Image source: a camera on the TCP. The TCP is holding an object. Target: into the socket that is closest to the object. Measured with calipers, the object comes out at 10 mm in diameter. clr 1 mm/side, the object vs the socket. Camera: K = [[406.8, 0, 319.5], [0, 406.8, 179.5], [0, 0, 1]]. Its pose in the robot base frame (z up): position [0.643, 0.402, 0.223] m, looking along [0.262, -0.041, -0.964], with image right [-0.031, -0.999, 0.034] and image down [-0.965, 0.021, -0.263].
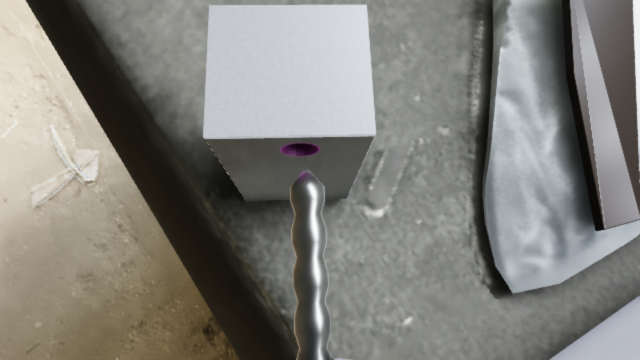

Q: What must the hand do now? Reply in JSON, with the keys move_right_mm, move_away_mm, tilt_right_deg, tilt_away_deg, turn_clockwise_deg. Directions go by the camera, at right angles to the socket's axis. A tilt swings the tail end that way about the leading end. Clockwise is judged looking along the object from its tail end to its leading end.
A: {"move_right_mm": -1.8, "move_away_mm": 7.2, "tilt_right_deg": -1, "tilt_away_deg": -5, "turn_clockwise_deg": 0}

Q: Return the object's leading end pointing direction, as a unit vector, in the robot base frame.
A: [1.00, 0.01, 0.08]

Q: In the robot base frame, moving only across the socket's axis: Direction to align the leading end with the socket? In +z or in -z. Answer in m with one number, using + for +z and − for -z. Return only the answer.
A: -0.007

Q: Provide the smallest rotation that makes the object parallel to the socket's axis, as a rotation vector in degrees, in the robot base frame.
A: [0, 5, -1]
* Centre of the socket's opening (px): [300, 149]
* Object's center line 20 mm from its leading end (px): [309, 235]
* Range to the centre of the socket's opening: 12.9 cm
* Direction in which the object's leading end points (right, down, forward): [-0.04, -0.98, 0.18]
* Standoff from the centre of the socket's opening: 0.008 m
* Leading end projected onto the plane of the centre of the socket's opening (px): [305, 141]
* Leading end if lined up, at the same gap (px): [300, 173]
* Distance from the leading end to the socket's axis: 0.007 m
